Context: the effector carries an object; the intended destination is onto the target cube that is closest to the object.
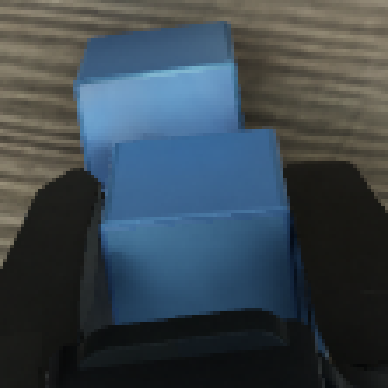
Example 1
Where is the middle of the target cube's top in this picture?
(164, 151)

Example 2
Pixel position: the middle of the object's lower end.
(201, 205)

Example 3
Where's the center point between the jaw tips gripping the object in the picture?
(200, 215)

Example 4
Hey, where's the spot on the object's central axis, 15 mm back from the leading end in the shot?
(202, 249)

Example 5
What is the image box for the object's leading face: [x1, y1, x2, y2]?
[111, 124, 289, 283]

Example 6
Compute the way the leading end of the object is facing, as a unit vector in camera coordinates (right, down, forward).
[0.00, -0.22, 0.98]

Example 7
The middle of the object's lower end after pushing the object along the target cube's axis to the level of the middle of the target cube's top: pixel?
(201, 198)

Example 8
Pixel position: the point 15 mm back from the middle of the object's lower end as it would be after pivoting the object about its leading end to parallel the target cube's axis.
(203, 244)

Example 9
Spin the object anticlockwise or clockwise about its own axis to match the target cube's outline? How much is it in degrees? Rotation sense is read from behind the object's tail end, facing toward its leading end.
1 deg anticlockwise

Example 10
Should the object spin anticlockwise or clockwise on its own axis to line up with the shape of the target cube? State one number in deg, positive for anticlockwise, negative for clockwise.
+1

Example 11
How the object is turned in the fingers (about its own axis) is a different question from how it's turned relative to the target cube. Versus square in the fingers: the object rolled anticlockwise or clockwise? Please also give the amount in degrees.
1 deg clockwise

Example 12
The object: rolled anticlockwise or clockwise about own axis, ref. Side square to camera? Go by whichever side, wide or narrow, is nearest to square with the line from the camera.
anticlockwise

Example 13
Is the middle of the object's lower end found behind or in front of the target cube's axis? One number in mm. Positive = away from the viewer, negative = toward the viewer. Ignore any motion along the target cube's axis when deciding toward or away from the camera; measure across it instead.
+9

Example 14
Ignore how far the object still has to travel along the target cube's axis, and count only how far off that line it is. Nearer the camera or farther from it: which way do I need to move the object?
Nearer the camera.

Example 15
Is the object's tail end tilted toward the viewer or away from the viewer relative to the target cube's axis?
away

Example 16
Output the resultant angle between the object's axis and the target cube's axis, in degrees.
4
